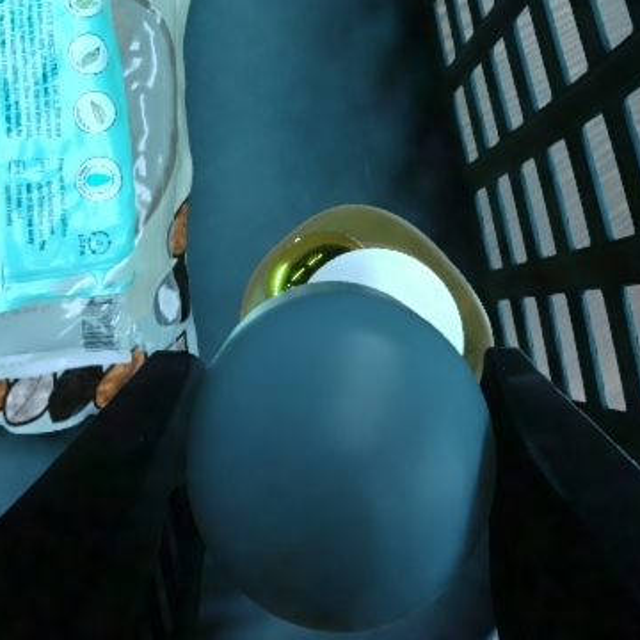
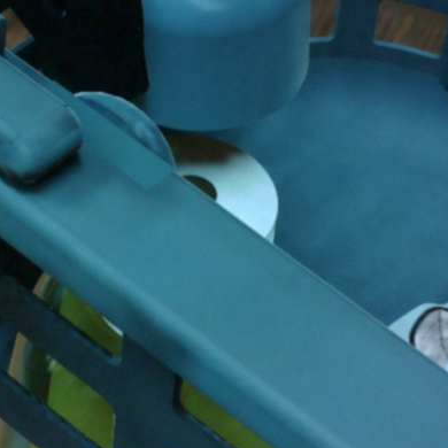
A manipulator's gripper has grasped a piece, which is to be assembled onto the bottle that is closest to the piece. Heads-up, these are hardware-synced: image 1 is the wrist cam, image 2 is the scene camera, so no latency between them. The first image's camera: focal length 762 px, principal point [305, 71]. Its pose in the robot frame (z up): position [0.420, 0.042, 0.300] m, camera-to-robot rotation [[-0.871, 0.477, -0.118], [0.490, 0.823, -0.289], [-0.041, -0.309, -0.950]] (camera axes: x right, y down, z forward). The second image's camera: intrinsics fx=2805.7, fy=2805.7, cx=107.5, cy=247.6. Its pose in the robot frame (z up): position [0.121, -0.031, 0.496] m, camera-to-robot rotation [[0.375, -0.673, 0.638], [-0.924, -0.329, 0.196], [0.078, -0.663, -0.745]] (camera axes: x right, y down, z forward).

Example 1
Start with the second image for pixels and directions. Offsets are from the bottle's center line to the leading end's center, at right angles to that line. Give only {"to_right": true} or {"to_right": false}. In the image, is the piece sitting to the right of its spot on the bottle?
{"to_right": false}

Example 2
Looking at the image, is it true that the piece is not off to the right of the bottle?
Yes
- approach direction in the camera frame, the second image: [-0.08, 0.66, 0.74]
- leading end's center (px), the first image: [333, 414]
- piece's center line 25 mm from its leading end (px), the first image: [342, 466]
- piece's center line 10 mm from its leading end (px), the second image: [201, 9]
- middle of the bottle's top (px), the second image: [192, 193]
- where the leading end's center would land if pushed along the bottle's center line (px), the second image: [187, 141]
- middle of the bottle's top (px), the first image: [375, 337]
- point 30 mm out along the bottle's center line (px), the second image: [212, 58]
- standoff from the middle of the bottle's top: 19 mm
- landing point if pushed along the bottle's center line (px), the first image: [334, 400]
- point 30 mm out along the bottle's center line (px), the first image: [387, 342]
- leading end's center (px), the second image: [199, 57]

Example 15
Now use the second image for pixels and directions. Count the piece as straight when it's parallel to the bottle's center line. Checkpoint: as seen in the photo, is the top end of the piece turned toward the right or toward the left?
left

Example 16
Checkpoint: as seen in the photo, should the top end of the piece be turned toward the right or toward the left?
right

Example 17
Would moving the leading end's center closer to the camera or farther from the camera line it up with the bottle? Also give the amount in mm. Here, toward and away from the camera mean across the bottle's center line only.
closer, 11 mm

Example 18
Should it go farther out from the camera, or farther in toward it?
Farther in toward the camera, 11 mm.
